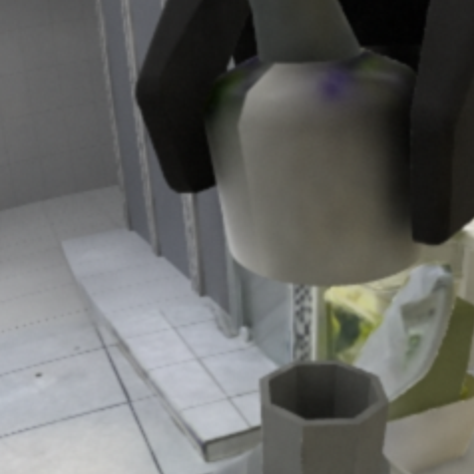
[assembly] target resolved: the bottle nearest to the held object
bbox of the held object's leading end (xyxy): [228, 192, 428, 286]
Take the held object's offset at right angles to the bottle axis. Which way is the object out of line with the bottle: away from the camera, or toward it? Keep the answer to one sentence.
It is out of line toward the camera.
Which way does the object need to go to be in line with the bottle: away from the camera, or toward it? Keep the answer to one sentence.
It needs to go away from the camera.
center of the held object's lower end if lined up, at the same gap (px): (326, 228)
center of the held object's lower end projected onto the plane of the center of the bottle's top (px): (324, 396)
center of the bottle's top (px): (323, 389)
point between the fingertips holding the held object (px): (285, 158)
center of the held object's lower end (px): (327, 232)
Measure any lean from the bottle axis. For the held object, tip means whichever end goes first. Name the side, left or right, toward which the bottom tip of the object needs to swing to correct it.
left
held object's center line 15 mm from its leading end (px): (318, 119)
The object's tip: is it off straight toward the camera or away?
Away, by 14°.
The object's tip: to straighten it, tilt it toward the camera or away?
Toward, by 14°.
